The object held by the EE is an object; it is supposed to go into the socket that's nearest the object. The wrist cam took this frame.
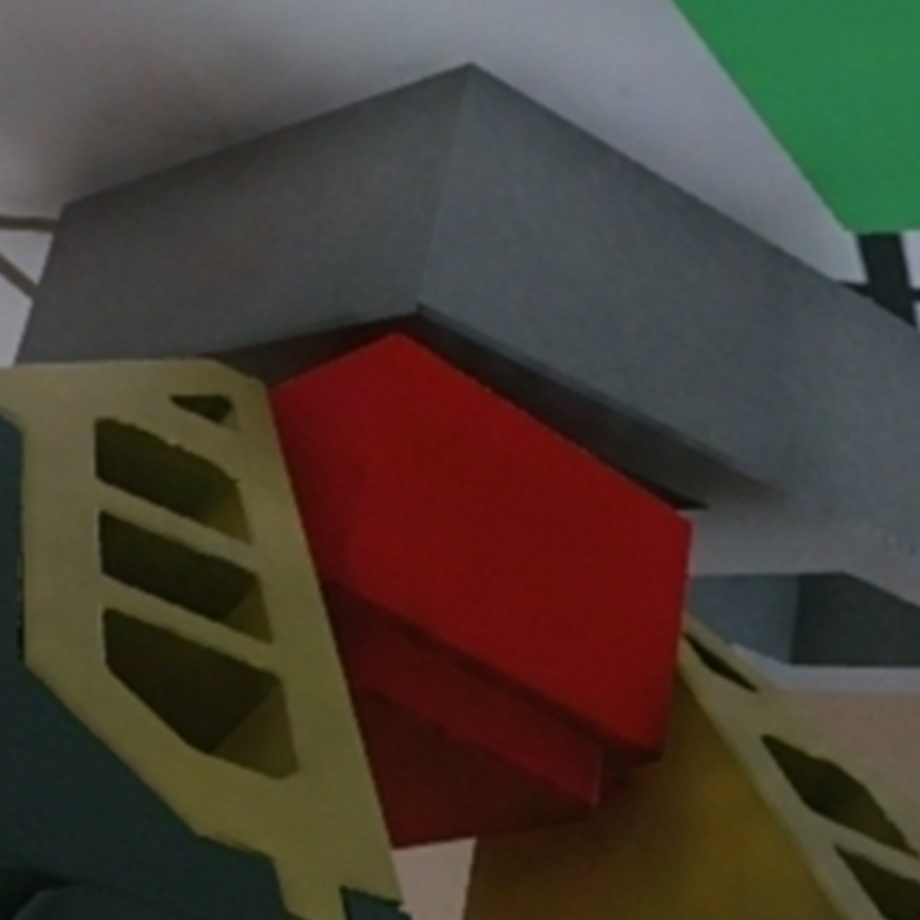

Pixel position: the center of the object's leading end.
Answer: (417, 481)
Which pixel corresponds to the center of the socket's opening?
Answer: (427, 455)
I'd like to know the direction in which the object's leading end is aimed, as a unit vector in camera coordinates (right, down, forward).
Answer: [0.19, -0.78, 0.59]
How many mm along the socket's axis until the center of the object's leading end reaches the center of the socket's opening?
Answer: 7.1 mm
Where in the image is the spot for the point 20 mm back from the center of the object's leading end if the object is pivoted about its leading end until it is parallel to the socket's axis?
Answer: (362, 735)
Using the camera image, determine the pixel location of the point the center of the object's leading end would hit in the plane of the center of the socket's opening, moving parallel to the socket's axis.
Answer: (435, 398)
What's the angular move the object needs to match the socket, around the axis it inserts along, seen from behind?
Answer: 2 degrees clockwise
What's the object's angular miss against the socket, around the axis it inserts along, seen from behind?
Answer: 2 degrees counterclockwise
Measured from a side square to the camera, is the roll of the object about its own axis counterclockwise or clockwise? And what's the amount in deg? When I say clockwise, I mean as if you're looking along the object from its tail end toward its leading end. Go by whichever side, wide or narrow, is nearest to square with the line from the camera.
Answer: Clockwise, 36°
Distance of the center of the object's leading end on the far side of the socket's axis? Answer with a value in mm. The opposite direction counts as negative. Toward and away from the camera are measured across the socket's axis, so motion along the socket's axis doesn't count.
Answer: -18.5
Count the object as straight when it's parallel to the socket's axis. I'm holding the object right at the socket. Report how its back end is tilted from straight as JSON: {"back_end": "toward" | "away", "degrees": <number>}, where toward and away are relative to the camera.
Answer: {"back_end": "toward", "degrees": 13}
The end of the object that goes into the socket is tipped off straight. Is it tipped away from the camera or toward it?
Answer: away
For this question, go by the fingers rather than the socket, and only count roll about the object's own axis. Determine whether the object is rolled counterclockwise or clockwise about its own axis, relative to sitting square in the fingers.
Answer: Clockwise
